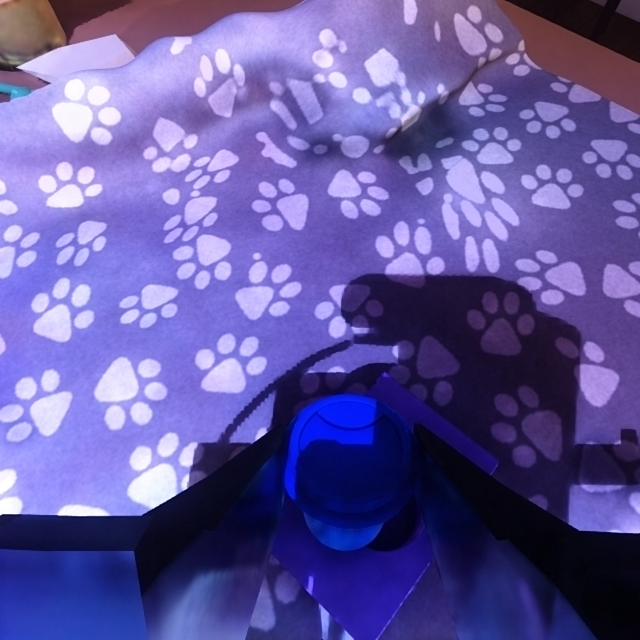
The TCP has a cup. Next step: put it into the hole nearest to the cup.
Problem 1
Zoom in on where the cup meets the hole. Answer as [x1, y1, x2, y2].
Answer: [240, 360, 500, 620]
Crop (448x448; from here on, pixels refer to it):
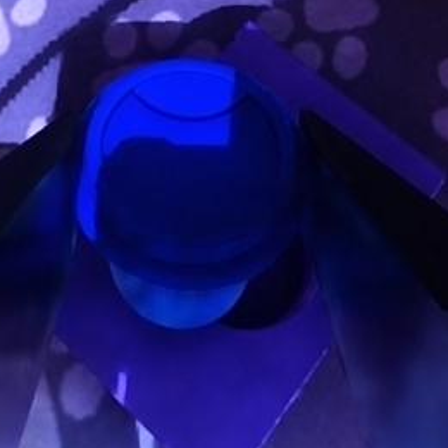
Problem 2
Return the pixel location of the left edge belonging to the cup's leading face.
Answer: (110, 256)
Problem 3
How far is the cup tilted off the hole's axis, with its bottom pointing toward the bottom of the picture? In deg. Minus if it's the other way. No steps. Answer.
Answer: +15
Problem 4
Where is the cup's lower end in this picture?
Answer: (179, 256)
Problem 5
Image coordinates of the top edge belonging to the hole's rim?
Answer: (240, 156)
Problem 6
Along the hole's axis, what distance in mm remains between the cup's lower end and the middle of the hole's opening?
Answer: Unclear from nearly end-on: roughly 0 to 17 mm. A side view would help.
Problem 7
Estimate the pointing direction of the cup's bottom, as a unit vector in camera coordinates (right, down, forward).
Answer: [0.00, 0.68, 0.73]
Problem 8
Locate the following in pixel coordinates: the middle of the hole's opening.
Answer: (245, 239)
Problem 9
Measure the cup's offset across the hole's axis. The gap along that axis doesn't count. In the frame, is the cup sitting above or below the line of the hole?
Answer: Below
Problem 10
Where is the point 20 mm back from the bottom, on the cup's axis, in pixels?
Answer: (183, 213)
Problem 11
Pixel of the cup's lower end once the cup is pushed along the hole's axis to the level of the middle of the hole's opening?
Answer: (178, 259)
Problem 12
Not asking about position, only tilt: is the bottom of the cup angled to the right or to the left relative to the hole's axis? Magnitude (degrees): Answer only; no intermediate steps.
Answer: left, 1 degree
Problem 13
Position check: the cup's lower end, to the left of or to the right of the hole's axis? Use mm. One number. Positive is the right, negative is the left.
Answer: -13.6
